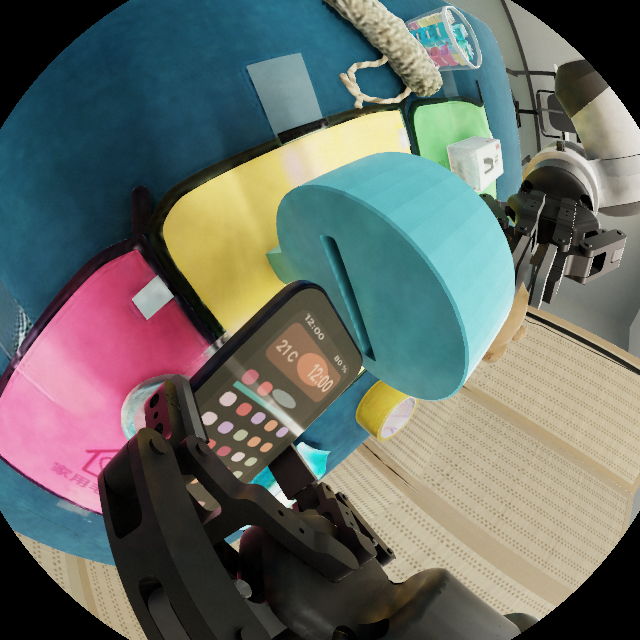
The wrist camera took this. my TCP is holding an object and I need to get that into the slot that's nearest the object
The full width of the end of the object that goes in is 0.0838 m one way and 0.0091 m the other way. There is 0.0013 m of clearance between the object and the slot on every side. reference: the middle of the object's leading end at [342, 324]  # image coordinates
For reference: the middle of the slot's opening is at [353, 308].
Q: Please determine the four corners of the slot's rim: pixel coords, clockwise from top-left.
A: [318, 234], [334, 237], [376, 362], [364, 354]

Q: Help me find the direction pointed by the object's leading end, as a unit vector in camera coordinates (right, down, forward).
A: [0.69, -0.69, 0.21]

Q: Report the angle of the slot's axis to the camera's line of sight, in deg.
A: 67 degrees

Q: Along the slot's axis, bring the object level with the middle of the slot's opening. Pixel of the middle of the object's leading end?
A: [350, 317]

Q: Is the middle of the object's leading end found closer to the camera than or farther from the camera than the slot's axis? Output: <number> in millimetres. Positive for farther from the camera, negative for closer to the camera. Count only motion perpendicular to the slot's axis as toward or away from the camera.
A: 12

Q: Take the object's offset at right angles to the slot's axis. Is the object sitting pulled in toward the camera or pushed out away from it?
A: Pushed out away from the camera, 12 mm.

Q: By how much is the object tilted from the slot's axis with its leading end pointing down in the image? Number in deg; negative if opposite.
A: -6

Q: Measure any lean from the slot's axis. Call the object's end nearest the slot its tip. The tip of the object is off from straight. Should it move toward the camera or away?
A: away
